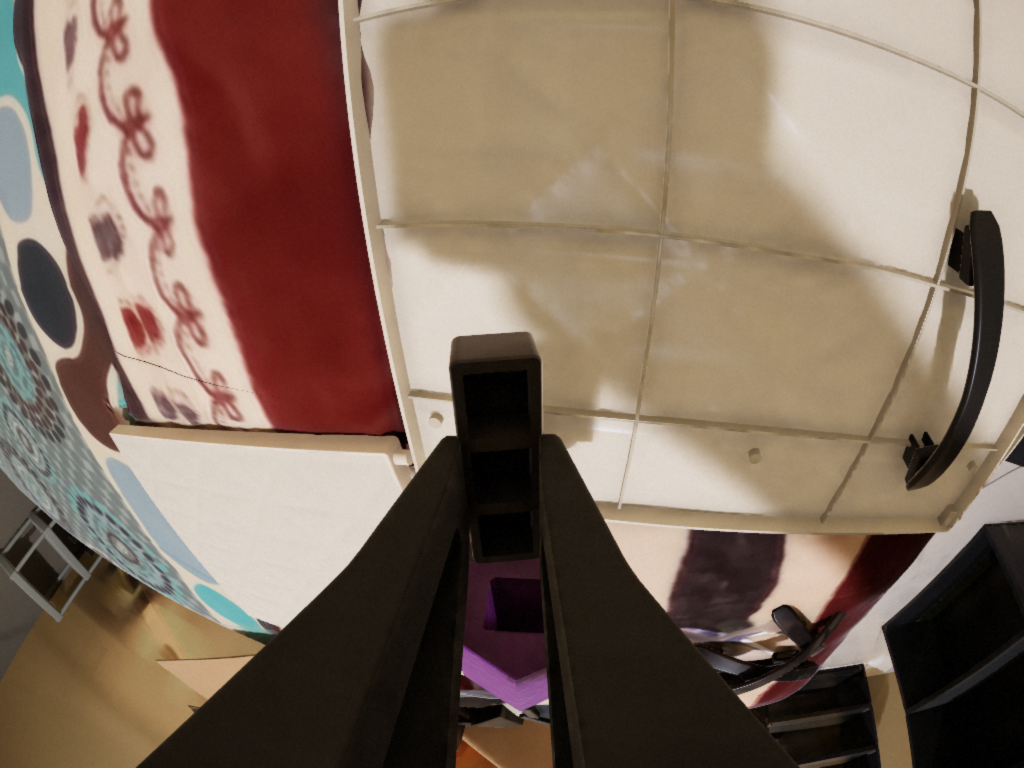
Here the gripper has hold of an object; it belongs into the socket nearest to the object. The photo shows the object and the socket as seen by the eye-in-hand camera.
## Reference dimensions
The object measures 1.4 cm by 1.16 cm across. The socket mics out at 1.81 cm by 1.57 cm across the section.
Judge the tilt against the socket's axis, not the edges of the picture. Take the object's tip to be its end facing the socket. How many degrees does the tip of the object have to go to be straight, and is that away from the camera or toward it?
8°, away from the camera

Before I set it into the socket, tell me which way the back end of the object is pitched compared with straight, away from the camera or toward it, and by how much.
Away from the camera by 8°

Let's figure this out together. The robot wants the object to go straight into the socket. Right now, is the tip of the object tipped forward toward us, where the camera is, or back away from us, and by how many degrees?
Forward toward us, 8 degrees.

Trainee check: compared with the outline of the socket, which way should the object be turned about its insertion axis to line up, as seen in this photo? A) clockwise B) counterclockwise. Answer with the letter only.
A

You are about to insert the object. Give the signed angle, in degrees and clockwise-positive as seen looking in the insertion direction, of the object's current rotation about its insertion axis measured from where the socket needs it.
-11°

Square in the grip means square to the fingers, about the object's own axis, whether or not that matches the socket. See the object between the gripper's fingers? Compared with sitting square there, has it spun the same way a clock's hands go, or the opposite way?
It has spun the opposite way to a clock's hands, by 7°.

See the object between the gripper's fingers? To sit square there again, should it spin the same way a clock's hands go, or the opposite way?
It should spin the same way as a clock's hands, by 7°.

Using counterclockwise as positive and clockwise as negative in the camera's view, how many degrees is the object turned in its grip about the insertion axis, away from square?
+7°

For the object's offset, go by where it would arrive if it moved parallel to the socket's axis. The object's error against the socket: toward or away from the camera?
Away

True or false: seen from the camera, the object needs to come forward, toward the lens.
True

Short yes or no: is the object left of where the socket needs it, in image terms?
Yes

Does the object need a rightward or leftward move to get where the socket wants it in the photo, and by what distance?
Rightward, 2 mm

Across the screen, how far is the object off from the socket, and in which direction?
2 mm to the left
